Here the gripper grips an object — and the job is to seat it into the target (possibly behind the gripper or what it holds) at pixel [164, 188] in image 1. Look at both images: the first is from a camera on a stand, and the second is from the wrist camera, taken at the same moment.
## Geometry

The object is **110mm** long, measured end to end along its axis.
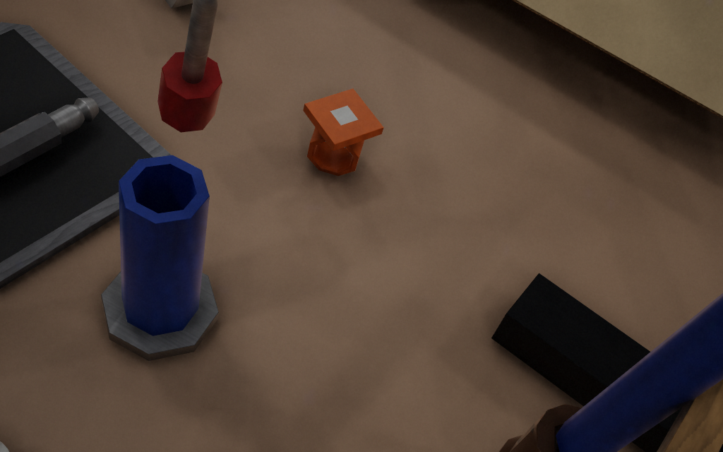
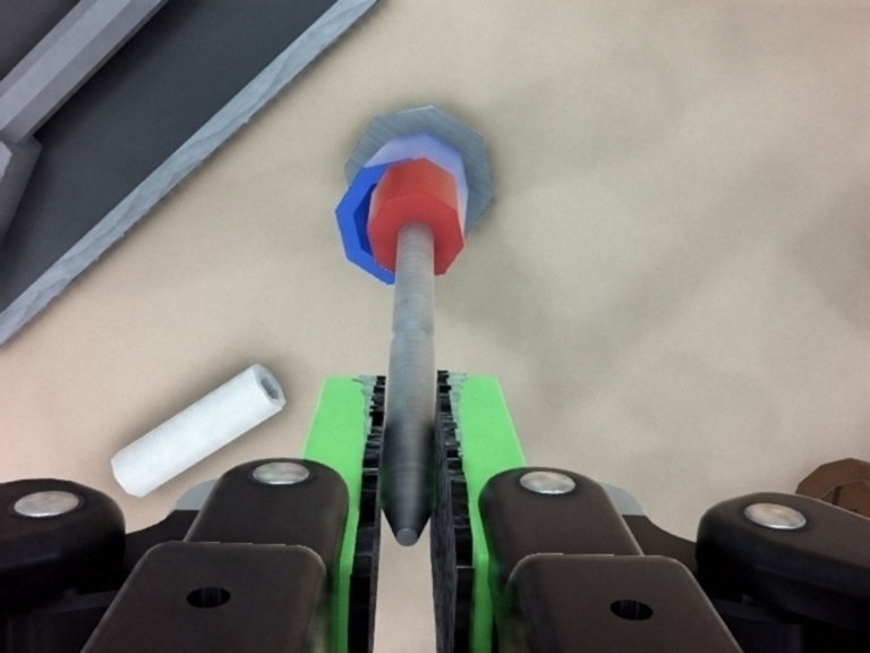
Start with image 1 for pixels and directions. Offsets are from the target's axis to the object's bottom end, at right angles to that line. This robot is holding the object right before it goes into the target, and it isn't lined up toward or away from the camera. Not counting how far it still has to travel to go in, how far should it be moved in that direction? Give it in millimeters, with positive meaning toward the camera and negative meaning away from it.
+10.6 mm
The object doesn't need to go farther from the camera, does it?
No, it doesn't.
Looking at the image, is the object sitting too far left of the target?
No
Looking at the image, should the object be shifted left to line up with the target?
Yes
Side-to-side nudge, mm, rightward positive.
-6.2 mm
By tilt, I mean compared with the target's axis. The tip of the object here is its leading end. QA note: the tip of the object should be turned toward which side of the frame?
Right
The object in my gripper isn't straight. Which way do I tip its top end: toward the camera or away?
Away from the camera.
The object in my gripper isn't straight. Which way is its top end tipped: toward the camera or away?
Toward the camera.
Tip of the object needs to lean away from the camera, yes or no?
No
